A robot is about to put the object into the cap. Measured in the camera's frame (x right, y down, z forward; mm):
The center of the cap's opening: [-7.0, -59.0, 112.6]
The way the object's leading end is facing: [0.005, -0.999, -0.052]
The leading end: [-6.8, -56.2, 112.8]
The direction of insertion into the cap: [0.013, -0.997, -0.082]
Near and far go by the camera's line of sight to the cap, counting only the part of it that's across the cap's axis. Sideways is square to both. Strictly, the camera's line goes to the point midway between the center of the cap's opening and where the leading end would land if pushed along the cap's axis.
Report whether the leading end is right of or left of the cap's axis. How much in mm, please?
right, 0.2 mm
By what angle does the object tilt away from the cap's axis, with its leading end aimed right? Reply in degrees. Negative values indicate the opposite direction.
-0.3
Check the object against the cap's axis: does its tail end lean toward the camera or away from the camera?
toward
